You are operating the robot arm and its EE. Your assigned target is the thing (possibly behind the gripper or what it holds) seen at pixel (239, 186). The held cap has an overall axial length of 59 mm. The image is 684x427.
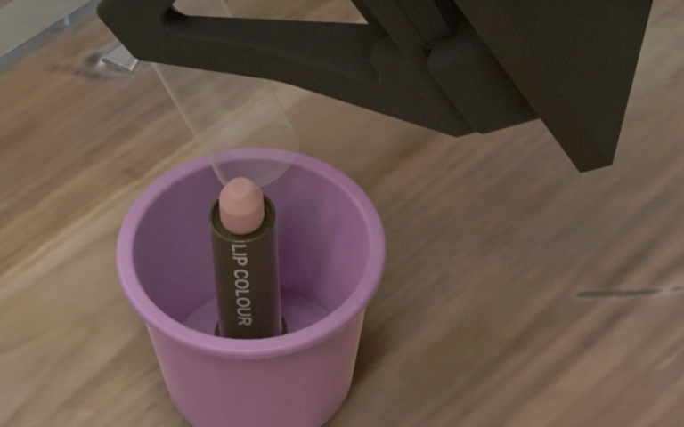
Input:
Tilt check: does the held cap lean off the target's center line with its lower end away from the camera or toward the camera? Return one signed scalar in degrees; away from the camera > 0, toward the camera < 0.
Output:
-8
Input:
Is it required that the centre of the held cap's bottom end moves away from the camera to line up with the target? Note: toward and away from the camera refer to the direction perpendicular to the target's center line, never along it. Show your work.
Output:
Lower end at (258, 157), target at (239, 186)
Gap along the axis ≈ 13.2 mm
Pushed straight on, it lands at (260, 198)
Its miss has a component of 13.2 px toward the camera
Scale that way ≈ 3.38 px/mm
Offset = 13.2 / 3.38 = 3.9 mm
Answer: yes
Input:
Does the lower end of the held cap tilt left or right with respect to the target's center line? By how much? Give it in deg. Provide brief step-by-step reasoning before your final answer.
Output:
Lower end at (258, 157)
30 mm back along its center line: (200, 53)
If it were straight, that would be at (252, 55)
The difference has a component of 52.0 px left
At about 4.96 px/mm, that's 52.0 / 4.96 = 10.5 mm
Its back end leans asin(10.5 / 30) = 20° that way, so its lower end points right
Answer: right, 20 degrees
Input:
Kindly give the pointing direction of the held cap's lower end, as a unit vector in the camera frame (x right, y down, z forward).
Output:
[0.36, 0.68, 0.64]
